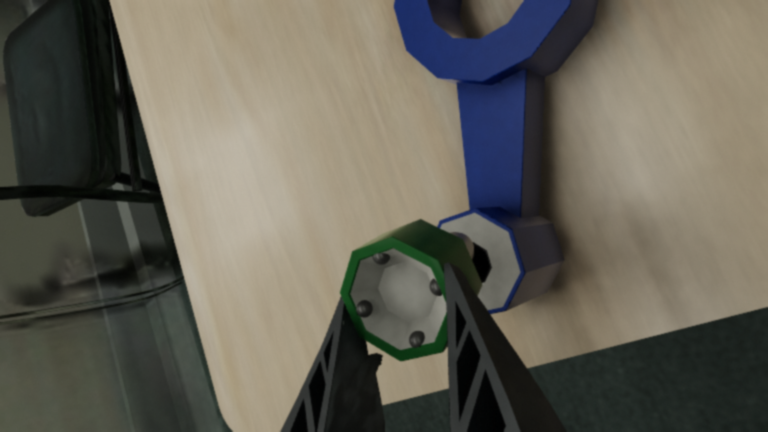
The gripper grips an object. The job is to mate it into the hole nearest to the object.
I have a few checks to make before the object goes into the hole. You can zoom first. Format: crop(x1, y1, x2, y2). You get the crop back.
crop(330, 120, 560, 350)
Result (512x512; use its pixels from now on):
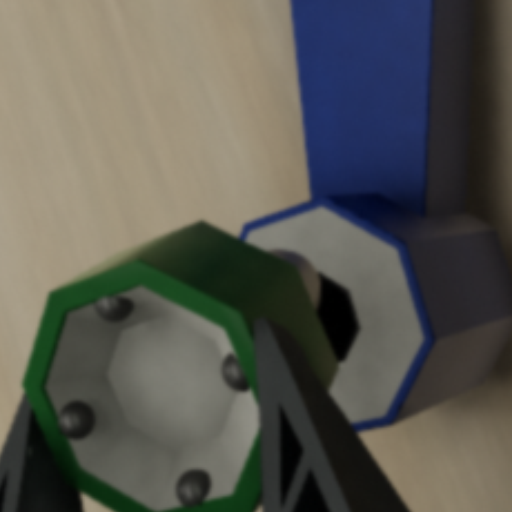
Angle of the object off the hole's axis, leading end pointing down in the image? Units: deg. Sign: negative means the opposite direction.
-13
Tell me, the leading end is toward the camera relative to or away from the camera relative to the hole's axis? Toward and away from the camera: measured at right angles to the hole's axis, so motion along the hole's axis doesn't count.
Toward
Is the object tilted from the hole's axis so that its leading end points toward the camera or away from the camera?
Away
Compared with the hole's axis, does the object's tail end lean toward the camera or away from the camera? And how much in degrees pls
Toward, 5 deg
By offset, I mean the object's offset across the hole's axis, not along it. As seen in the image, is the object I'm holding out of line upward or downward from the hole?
upward
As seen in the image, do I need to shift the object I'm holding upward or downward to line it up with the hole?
downward
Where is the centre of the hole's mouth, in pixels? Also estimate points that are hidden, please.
(314, 321)
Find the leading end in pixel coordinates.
(288, 283)
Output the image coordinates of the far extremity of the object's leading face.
(255, 291)
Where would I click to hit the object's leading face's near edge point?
(322, 274)
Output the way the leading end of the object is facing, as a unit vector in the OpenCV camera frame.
[0.46, -0.24, 0.85]
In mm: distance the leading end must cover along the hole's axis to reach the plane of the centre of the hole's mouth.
16.8 mm
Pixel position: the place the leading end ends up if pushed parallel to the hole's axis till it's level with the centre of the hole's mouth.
(341, 273)
